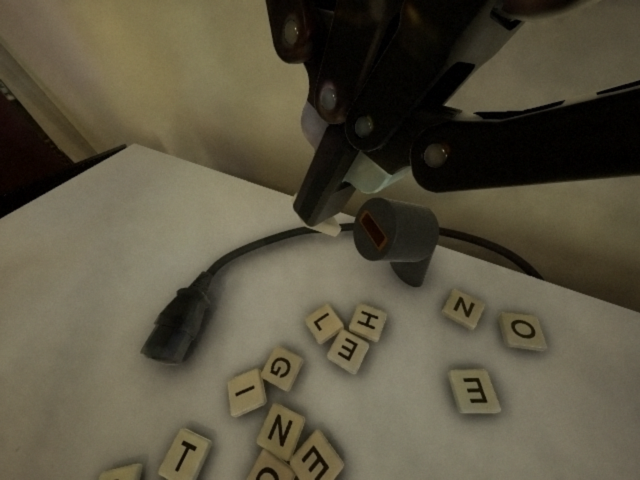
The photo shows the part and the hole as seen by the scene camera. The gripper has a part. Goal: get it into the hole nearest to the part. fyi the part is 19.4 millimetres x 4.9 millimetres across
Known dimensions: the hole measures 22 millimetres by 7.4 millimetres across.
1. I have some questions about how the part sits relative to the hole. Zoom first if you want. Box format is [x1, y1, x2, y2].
[290, 140, 440, 290]
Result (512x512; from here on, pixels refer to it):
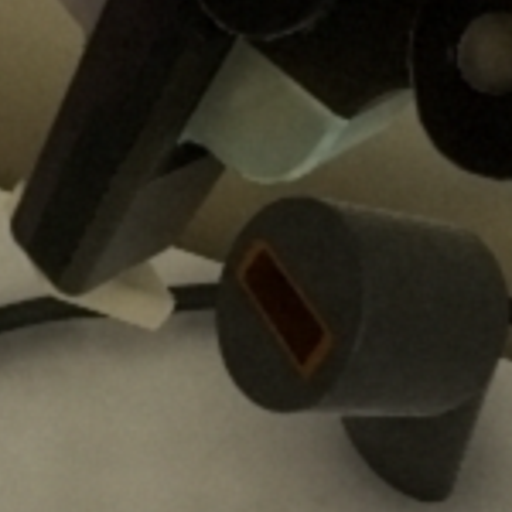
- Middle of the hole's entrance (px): (281,304)
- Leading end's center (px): (143,273)
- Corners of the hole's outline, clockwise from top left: (262,245), (326,333), (301,367), (242,278)
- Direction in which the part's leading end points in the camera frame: [0.74, 0.23, 0.63]
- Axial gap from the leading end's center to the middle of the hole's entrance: 33 mm
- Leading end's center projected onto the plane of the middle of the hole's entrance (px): (320,293)

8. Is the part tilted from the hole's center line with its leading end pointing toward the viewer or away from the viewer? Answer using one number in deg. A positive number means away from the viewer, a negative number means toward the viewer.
9

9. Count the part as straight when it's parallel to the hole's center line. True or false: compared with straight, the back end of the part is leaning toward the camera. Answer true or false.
true

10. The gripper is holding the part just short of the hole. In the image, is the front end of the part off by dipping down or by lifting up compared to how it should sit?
down

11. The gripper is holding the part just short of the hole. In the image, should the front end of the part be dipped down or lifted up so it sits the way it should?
up

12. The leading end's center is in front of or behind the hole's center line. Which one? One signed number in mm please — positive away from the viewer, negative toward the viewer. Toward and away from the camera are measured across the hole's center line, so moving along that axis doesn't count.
-9

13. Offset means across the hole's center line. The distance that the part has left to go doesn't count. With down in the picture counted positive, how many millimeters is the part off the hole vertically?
-2 mm
